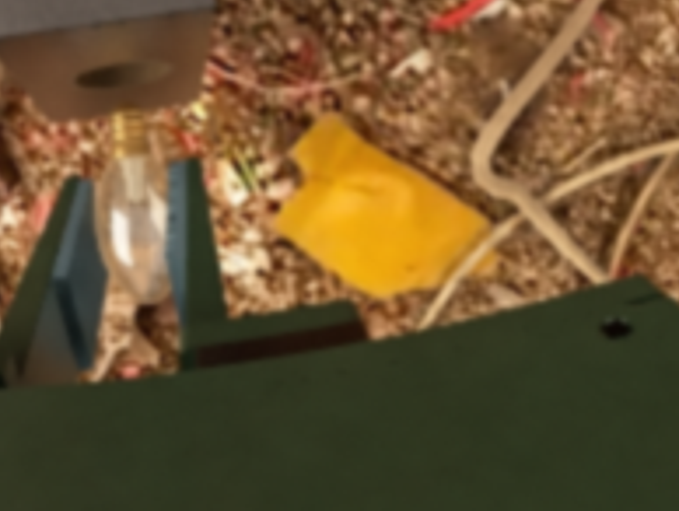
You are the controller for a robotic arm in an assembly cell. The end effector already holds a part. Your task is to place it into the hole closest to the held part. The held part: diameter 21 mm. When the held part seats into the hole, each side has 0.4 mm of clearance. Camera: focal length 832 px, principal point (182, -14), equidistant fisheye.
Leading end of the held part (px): (124, 103)
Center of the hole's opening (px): (121, 76)
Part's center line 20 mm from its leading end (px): (134, 186)
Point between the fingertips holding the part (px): (141, 213)
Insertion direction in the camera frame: [-0.16, -0.93, 0.33]

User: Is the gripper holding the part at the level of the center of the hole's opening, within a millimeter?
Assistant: No
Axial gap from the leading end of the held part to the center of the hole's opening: 4.8 mm
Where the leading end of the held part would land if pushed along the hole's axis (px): (121, 84)
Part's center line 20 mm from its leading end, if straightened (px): (136, 186)

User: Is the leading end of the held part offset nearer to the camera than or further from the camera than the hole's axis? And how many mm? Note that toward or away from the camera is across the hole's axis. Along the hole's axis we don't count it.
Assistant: Can't tell exactly from this view: somewhere between 5.0 mm further and 19.0 mm further. I'd look again from closer, or from another side.

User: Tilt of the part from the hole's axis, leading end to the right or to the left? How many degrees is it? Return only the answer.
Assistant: 1° right
